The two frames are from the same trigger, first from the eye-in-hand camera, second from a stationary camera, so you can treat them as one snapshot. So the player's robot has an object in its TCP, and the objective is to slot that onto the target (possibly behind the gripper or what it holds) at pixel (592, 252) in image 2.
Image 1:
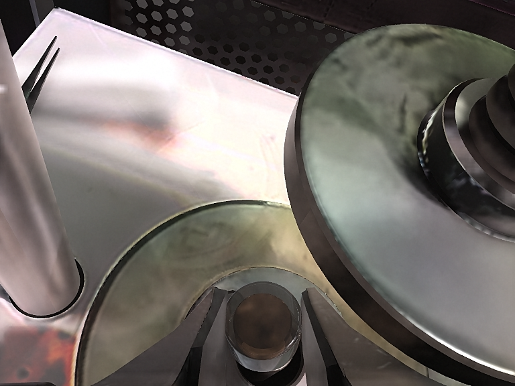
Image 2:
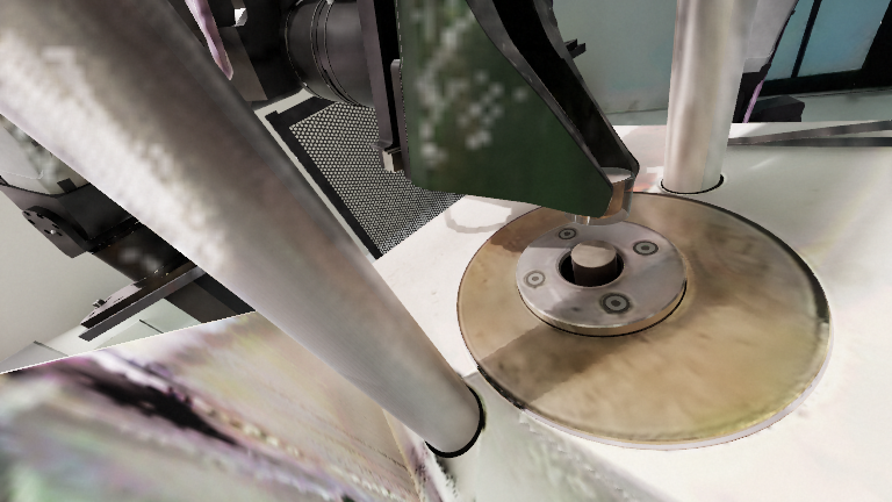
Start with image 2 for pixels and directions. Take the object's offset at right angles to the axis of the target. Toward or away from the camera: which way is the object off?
Away from the camera

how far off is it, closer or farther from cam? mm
farther, 6 mm

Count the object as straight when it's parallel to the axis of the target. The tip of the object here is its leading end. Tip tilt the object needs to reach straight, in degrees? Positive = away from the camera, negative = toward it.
+12°

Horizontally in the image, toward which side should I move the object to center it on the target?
The left.

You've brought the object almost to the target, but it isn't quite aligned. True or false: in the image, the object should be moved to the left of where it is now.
True

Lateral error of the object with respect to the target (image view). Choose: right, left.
Right

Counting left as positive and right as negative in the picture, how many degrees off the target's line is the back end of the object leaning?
-8°

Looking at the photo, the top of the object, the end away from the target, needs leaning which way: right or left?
left

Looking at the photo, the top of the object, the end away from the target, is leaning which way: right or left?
right
